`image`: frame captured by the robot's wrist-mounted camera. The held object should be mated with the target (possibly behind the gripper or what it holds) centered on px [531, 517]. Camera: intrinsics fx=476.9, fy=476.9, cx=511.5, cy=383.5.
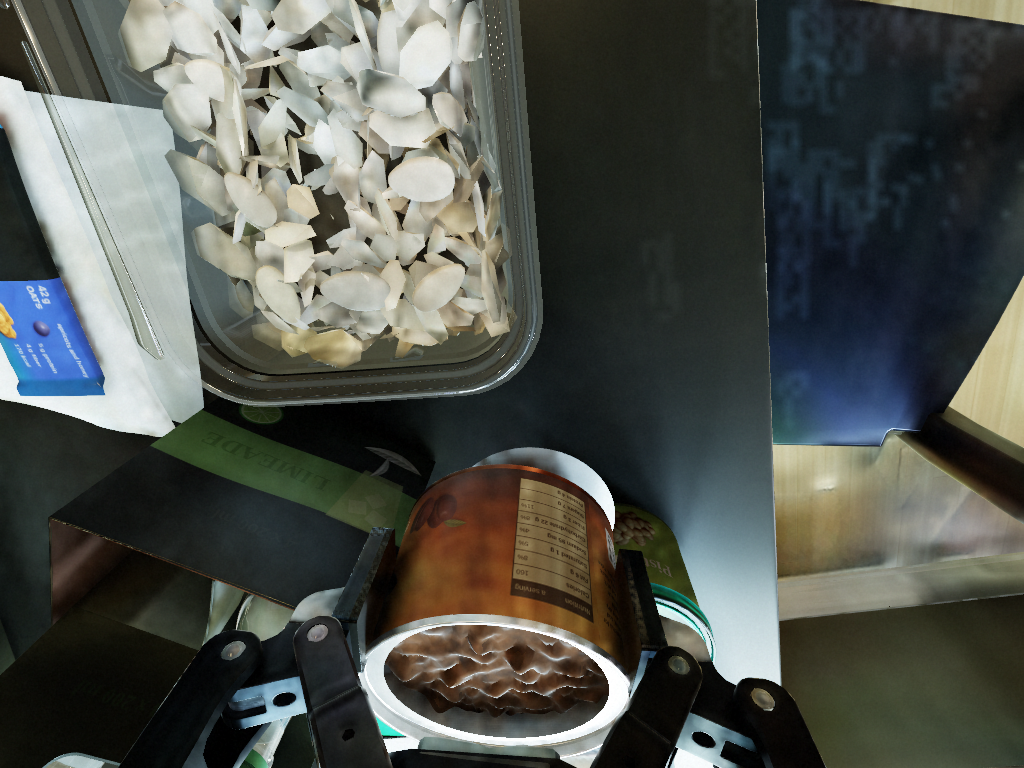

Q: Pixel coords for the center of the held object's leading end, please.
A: (509, 540)

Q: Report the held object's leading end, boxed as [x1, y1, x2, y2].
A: [408, 463, 612, 601]

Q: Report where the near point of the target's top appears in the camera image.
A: (537, 447)

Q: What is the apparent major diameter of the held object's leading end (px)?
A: 205 px

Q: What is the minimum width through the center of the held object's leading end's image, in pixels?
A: 136 px

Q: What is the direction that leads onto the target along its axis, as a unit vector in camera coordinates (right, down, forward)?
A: [0.06, -0.42, 0.91]

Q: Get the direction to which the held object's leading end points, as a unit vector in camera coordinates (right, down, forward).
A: [0.07, -0.54, 0.84]

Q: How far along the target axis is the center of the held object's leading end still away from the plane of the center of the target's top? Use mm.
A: 12.5 mm

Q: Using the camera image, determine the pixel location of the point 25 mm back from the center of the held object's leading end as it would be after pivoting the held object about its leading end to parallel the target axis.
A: (504, 589)

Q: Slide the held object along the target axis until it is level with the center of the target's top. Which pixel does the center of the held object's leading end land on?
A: (511, 520)

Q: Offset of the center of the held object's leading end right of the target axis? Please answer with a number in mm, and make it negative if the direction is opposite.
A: -8.9

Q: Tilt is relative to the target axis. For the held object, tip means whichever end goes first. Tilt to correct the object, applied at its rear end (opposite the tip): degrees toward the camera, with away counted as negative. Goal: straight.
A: 7.8°

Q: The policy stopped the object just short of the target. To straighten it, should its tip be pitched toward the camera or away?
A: Its tip should be pitched away from the camera.

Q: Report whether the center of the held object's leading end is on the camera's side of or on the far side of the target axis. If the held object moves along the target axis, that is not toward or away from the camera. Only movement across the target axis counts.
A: far side

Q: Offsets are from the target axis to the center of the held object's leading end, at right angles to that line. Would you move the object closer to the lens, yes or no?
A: Yes
